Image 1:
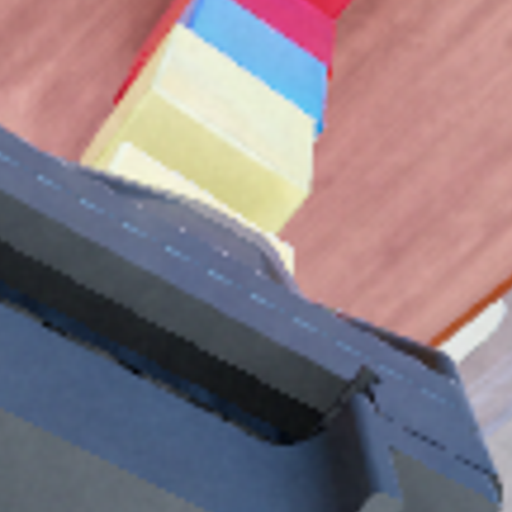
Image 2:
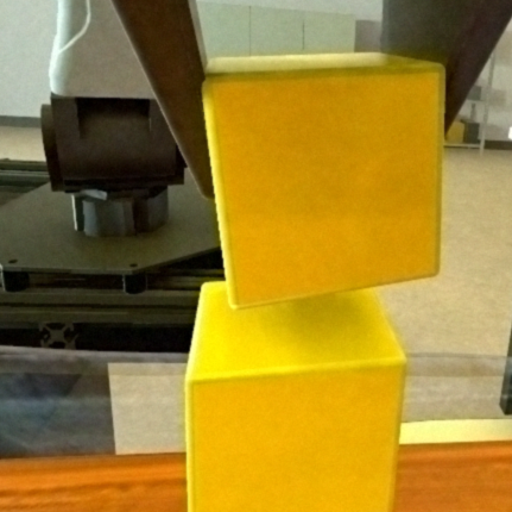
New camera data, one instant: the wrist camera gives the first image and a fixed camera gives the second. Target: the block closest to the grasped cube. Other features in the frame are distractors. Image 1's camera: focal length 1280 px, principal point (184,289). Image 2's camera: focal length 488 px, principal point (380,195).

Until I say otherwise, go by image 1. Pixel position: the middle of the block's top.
(175,214)
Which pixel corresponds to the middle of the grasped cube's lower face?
(157,272)
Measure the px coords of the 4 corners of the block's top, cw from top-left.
(150,80), (314,193), (197,334), (41,233)
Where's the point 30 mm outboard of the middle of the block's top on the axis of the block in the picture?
(145,311)
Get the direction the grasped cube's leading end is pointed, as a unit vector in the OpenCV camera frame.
[0.10, -0.38, 0.92]
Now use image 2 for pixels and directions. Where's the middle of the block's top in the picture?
(294,314)
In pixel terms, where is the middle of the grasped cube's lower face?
(323,249)
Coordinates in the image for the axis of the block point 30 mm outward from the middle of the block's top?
(299,129)
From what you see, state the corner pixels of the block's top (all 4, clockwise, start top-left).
(201,279), (367,272), (413,360), (179,381)
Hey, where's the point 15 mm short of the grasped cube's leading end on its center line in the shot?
(317,158)
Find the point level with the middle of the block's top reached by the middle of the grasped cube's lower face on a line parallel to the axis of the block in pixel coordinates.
(320,308)
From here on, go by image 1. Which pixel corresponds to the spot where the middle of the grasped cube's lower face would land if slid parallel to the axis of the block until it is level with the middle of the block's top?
(166,239)
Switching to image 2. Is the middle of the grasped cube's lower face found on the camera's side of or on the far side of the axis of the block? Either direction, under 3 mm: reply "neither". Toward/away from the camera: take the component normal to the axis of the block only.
neither
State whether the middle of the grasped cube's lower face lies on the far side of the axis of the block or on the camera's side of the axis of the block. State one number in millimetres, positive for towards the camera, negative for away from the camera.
-2.0
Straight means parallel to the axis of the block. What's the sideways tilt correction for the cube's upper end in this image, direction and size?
Right, 5.4°
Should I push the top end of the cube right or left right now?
Right
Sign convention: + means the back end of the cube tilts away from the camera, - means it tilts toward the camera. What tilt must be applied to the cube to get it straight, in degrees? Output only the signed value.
+3.1
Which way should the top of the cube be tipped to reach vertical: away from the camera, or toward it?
away
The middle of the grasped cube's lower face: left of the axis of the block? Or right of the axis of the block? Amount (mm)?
4.2 mm right
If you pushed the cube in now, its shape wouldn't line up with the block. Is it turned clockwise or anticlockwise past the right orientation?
It's turned anticlockwise past it.
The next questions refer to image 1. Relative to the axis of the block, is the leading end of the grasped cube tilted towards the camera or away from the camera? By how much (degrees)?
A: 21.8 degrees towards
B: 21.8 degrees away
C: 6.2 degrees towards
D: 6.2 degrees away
D
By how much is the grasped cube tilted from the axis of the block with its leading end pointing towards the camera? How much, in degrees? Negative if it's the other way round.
-6.2
